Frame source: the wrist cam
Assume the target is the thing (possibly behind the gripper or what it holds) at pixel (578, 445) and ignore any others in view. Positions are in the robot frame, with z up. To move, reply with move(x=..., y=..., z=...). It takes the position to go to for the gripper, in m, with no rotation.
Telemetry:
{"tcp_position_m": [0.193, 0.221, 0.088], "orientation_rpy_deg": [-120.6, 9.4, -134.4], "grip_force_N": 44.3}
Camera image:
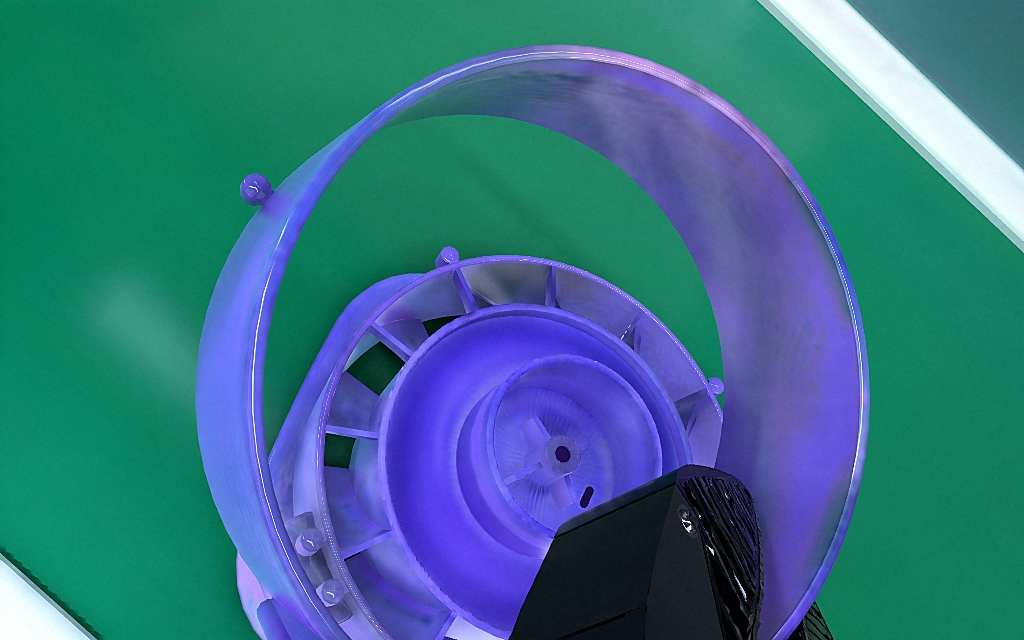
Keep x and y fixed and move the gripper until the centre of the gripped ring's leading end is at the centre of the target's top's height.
move(x=0.193, y=0.221, z=0.066)
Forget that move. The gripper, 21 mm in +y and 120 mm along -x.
move(x=0.073, y=0.242, z=0.088)
